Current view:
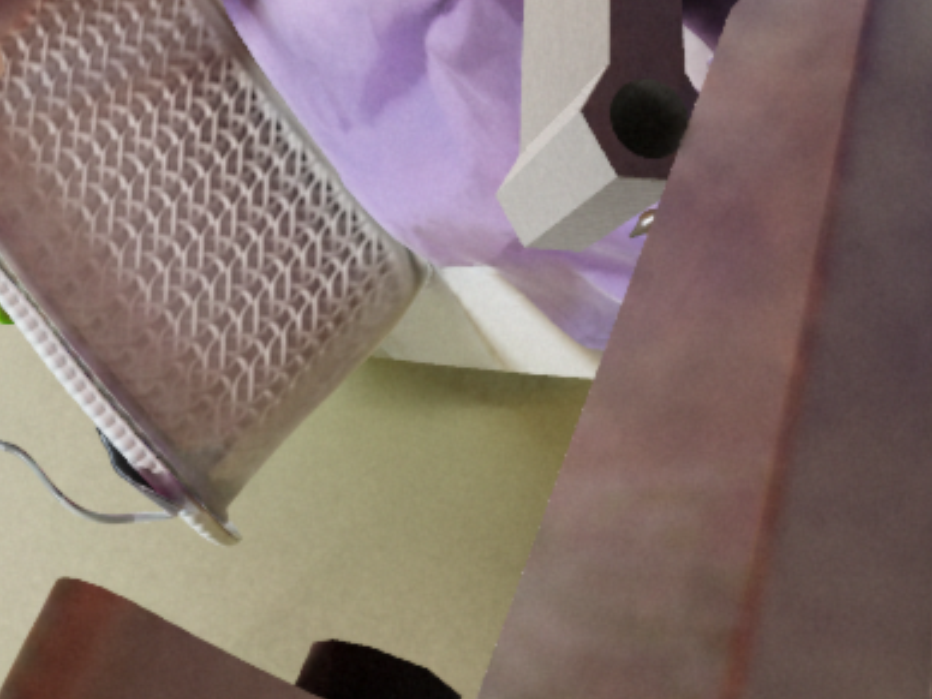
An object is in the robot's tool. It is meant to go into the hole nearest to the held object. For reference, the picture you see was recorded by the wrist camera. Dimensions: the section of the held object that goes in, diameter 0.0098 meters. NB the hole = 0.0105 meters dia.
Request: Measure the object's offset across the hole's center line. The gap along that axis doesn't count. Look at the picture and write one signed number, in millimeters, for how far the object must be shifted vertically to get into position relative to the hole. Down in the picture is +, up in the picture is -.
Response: -16.5 mm
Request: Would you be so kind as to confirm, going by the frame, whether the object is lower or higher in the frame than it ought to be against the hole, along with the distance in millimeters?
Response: Lower, 16.5 mm
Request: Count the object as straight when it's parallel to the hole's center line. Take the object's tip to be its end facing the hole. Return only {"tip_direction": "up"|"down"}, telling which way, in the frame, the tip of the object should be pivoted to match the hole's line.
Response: {"tip_direction": "up"}
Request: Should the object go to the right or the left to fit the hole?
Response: It should go to the right.
